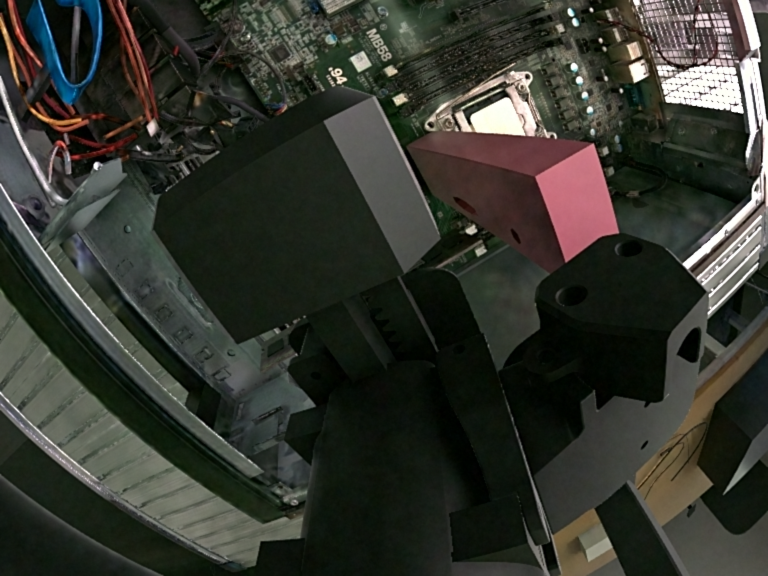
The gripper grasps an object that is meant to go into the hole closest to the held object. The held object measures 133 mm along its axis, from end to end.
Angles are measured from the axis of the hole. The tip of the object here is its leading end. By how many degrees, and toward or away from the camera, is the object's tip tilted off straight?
8 degrees, away from the camera.

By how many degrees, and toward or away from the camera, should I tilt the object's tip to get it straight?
8 degrees, toward the camera.

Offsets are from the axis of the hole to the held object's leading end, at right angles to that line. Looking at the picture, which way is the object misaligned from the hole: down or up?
Down

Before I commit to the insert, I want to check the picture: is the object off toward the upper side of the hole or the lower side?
It's off toward the lower side in the picture.

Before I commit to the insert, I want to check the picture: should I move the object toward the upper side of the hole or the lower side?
Move it toward the upper side in the picture.
